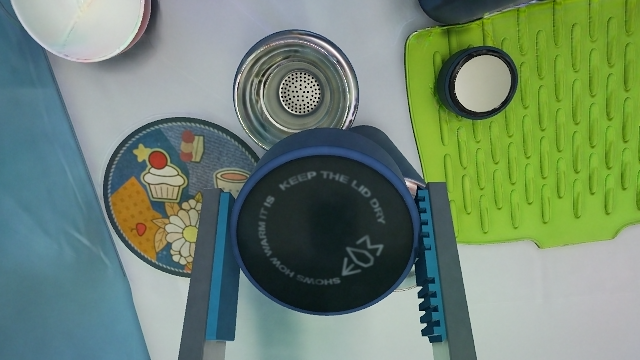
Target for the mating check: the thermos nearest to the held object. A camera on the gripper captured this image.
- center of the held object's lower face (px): (326, 205)
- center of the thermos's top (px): (291, 100)
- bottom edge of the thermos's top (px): (292, 157)
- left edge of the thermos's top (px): (233, 100)
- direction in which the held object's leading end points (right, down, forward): [0.04, -0.35, 0.94]
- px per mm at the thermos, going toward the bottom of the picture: 2.3
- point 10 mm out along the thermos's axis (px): (289, 102)
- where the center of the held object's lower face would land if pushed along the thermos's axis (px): (327, 182)
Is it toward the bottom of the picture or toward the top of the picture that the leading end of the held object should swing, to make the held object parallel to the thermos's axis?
down
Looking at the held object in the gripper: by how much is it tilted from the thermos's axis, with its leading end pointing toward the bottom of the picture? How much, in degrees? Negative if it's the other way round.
-4
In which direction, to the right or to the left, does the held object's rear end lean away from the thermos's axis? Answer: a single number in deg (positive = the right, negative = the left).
-1
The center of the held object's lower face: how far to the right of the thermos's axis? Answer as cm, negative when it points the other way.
1.61
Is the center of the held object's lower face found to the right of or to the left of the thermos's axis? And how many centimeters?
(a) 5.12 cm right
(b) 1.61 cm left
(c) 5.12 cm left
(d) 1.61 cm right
d
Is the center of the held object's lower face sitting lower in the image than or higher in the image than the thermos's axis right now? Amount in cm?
lower, 3.83 cm
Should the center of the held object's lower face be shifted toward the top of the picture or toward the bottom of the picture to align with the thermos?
up
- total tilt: 4°
